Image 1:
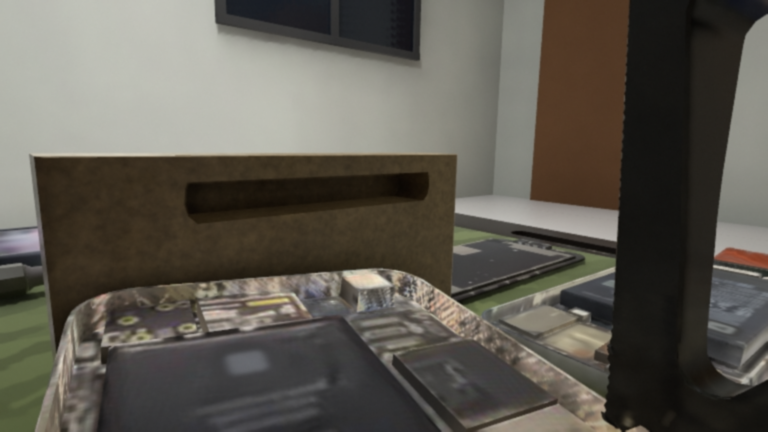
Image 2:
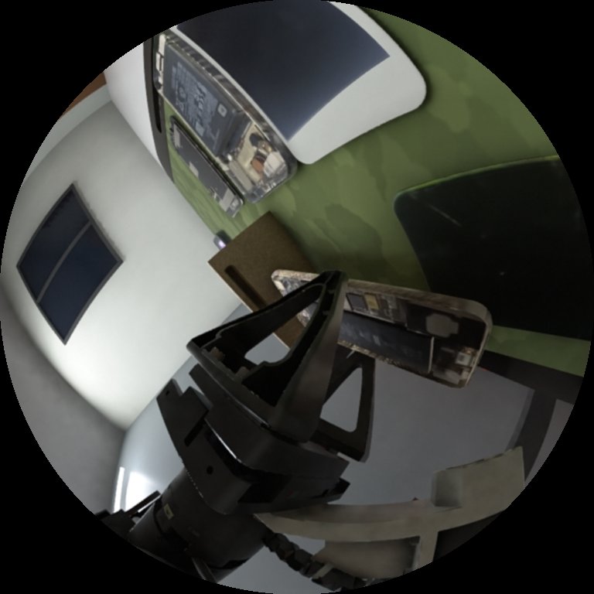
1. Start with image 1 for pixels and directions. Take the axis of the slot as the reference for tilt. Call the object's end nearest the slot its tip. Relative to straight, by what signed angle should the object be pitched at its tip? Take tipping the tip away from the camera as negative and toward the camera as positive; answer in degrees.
+9°

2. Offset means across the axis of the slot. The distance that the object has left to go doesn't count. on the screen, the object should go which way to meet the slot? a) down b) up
b

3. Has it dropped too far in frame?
Yes

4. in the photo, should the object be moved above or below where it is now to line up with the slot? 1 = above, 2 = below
1

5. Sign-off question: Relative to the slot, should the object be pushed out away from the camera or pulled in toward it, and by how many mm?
Out away from the camera, 11.6 mm

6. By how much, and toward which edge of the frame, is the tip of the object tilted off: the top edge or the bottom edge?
10° toward the top edge

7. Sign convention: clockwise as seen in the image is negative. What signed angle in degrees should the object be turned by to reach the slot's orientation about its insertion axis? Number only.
3
